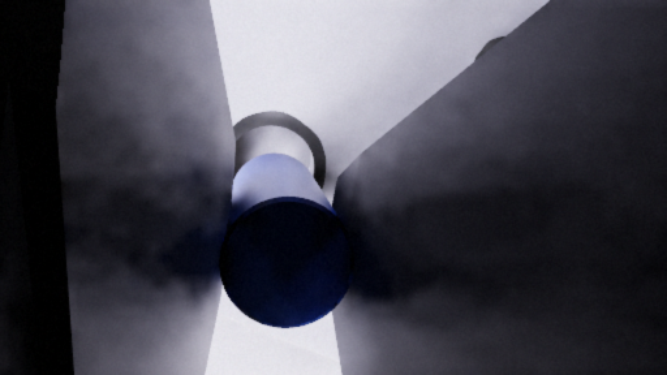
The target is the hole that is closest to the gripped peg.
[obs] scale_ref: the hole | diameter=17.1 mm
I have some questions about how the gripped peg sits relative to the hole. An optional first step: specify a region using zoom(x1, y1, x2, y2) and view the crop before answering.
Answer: zoom(90, 15, 450, 375)
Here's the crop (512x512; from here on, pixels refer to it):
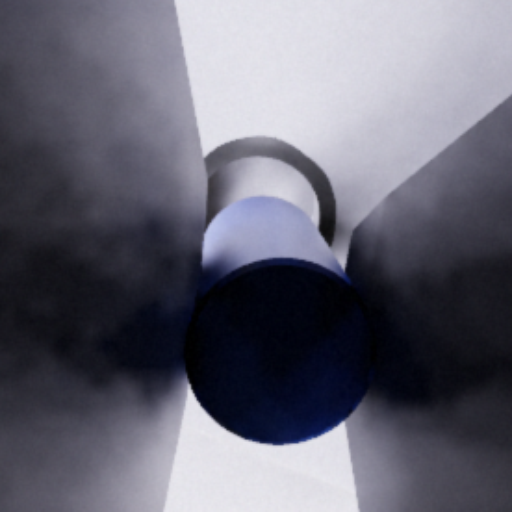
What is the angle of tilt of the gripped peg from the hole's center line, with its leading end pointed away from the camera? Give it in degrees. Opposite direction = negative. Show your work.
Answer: Leading end at (262, 255)
30 mm back along its center line: (272, 304)
If it were straight, that would be at (277, 352)
The difference has a component of 46.0 px closer to the camera
At about 9.14 px/mm, that's 46.0 / 9.14 = 5.0 mm
Its back end leans asin(5.0 / 30) = 10° that way, so its leading end points farther from the camera
Final answer: +10
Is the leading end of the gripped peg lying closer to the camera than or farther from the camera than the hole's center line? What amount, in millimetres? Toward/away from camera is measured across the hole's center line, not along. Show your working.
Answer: Leading end at (262, 255), hole at (257, 218)
Gap along the axis ≈ 7.6 mm
Pushed straight in, it lands at (259, 237)
Its miss has a component of 19.8 px farther from the camera
Scale that way ≈ 7.0 px/mm
Offset = 19.8 / 7.0 = 2.8 mm
Final answer: farther, 2.8 mm
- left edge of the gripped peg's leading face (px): (201, 265)
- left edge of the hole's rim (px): (193, 227)
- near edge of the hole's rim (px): (247, 156)
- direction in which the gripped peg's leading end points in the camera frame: [-0.12, -0.15, 0.98]
